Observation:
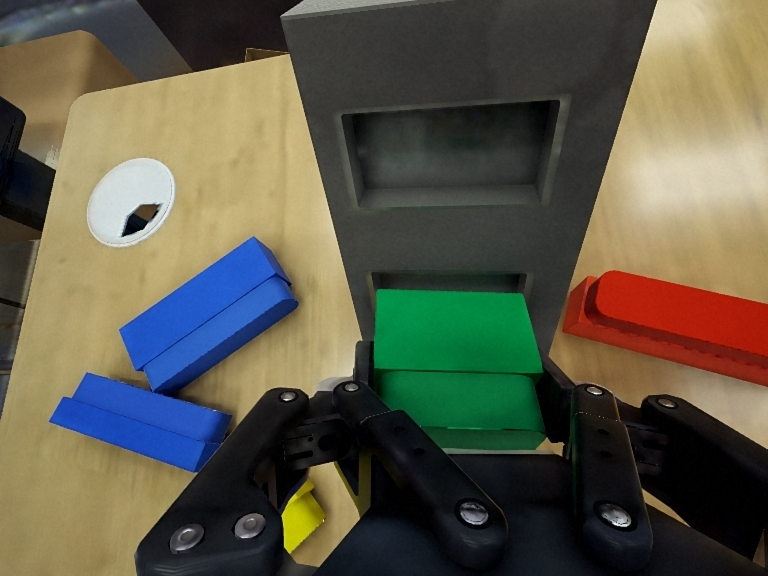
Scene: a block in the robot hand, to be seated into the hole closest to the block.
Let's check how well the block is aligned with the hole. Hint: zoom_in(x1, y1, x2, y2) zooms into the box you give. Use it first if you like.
zoom_in(300, 180, 600, 480)
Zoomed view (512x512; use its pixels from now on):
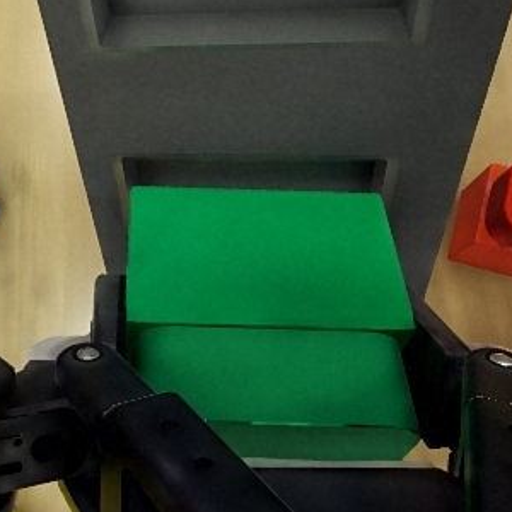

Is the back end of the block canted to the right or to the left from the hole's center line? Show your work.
Leading end at (247, 226)
50 mm back along its center line: (265, 410)
If it were straight, that would be at (240, 400)
The difference has a component of 25.9 px to the right
At about 4.68 px/mm, that's 25.9 / 4.68 = 5.5 mm
Its back end leans asin(5.5 / 50) = 6° that way, so its leading end points to the left
Answer: right

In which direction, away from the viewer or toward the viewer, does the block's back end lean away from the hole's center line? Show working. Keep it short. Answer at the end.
If it were straight, the block would be seen about 49° from end-on
It's seen about 54° from end-on
Its back end leans 54 - 49 = 5° away from the viewer, so its leading end points toward the viewer
Answer: away

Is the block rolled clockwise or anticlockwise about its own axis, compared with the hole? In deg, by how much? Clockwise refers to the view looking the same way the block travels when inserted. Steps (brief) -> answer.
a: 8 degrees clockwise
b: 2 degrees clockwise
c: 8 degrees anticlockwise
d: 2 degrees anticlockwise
Across its leading end, its midline runs from (130, 222) to (364, 229)
Matched to the hole, that would run from (131, 232) to (368, 219)
So it's rolled about 8° clockwise
Answer: a
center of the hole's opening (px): (249, 206)
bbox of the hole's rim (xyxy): [120, 157, 388, 251]
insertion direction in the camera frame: [0.14, -0.71, 0.69]
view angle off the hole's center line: 47 degrees
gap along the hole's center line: 7.1 mm
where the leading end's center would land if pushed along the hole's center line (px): (248, 206)
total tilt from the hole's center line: 8 degrees
